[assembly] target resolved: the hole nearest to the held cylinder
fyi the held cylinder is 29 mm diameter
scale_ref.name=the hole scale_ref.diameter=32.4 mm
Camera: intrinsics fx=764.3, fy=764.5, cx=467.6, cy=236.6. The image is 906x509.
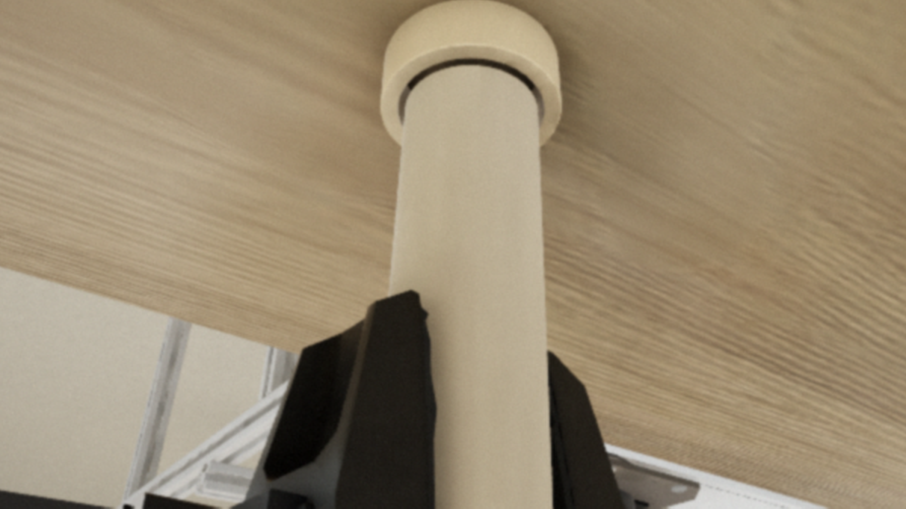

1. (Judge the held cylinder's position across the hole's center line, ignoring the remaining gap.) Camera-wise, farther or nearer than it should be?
Nearer

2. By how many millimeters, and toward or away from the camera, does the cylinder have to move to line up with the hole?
3.7 mm away from the camera.

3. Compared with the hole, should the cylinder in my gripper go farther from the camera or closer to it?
It should go farther from the camera.
